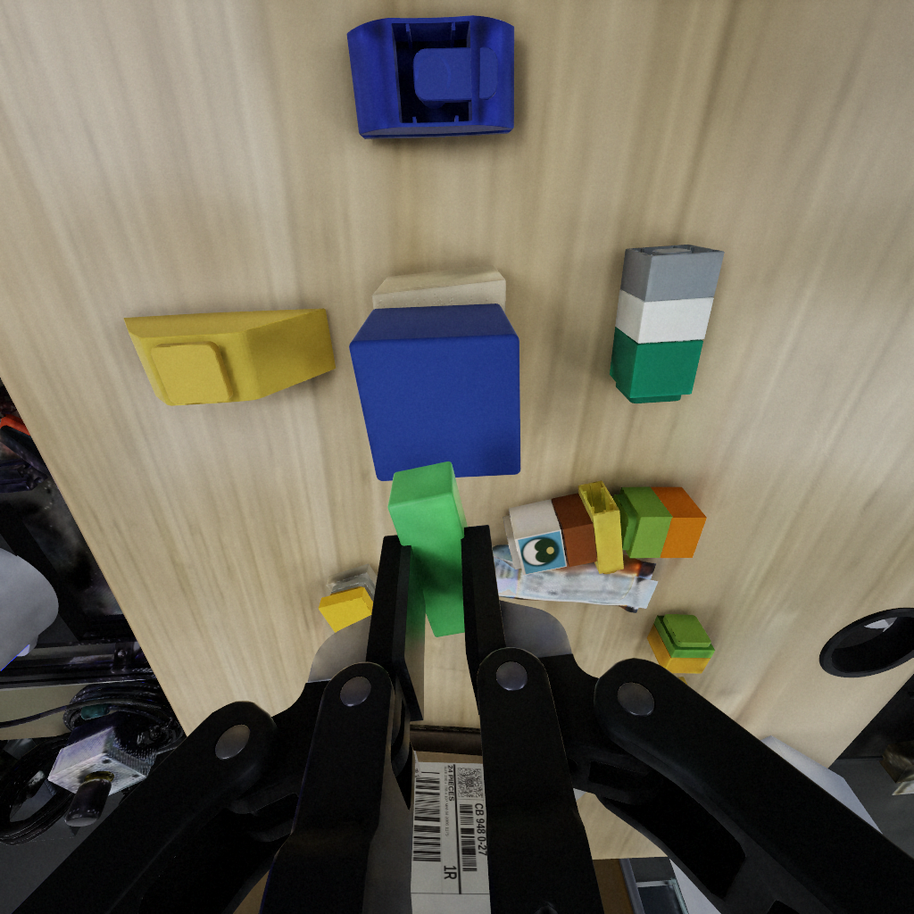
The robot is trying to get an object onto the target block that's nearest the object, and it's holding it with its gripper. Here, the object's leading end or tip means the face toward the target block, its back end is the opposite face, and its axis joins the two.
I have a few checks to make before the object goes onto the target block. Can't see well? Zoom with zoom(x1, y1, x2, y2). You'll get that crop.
zoom(220, 230, 680, 690)
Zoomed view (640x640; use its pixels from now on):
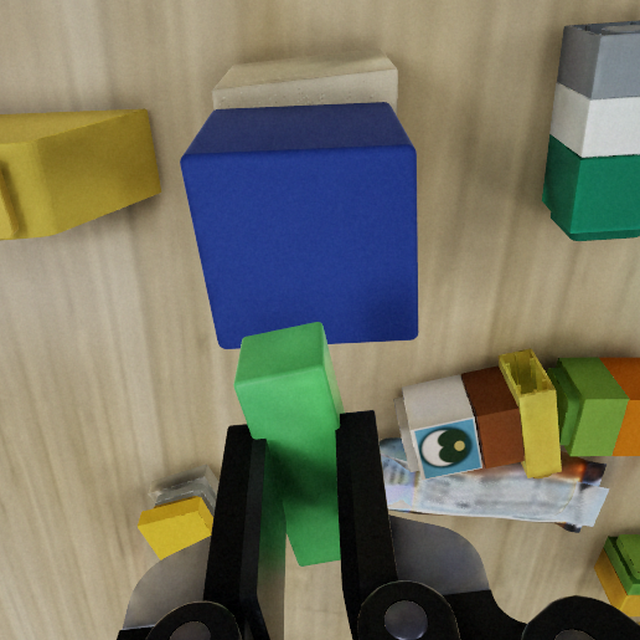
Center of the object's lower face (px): (309, 425)
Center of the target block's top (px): (309, 258)
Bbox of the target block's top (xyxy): [177, 136, 419, 360]
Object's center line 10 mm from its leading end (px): (310, 460)
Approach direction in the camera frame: [-0.04, -0.51, 0.86]
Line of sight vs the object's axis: 40.5 degrees
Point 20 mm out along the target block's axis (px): (310, 300)
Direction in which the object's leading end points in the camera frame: [-0.04, -0.51, 0.86]
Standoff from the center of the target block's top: 34 mm
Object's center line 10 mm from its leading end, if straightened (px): (310, 460)
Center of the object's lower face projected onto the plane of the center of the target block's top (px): (308, 336)

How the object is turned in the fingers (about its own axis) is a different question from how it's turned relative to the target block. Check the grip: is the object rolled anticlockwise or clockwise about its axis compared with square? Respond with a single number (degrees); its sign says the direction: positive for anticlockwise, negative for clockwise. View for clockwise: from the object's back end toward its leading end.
5.1

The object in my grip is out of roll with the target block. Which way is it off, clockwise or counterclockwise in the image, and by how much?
Counterclockwise, by 7.1°.

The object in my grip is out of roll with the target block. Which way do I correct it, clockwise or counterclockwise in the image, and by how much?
Clockwise, by 7.1°.

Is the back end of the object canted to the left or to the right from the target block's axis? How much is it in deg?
Left, 0.2 degrees

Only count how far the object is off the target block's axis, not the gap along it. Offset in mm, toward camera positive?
-22 mm
